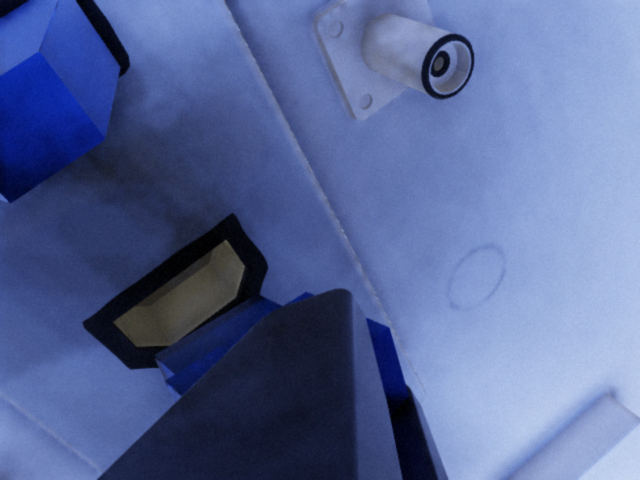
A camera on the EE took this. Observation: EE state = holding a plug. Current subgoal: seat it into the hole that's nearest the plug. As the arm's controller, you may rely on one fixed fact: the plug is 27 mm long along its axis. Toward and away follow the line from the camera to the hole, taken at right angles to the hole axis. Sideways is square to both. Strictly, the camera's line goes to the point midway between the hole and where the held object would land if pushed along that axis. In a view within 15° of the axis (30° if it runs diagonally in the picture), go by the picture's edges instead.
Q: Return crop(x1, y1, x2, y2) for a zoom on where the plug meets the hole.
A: crop(70, 180, 340, 450)
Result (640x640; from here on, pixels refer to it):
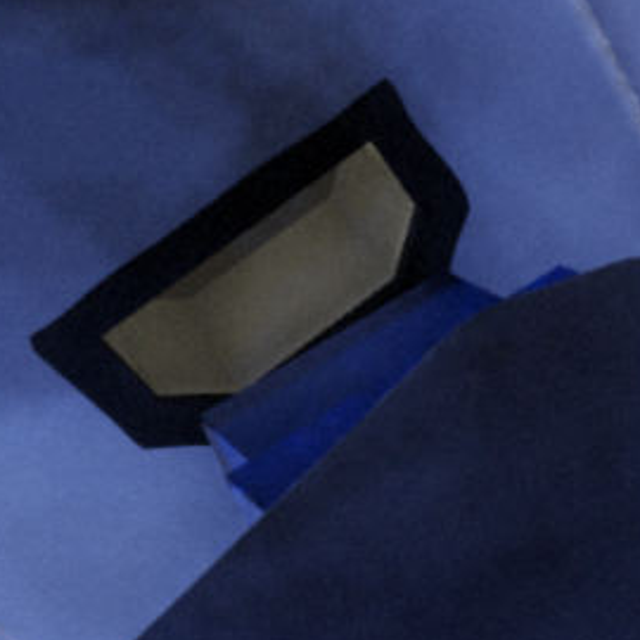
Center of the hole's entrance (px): x=276, y=291
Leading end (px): x=349, y=395
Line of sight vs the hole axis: 38 degrees
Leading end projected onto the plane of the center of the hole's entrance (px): x=325, y=357
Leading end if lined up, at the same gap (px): x=300, y=328
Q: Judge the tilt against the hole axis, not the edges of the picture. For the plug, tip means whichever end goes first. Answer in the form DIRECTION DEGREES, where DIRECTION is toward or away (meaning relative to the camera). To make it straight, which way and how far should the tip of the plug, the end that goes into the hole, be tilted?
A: toward 11
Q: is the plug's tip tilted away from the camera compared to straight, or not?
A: yes
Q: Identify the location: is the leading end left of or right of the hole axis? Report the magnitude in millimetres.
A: Right, 0.2 mm
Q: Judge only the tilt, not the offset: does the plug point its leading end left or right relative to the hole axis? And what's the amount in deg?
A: Left, 12 degrees
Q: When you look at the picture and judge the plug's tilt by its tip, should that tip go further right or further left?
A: The tip should go further right.
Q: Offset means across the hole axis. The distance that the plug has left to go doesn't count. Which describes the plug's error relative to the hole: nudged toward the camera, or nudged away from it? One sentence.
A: It's nudged away from the camera.
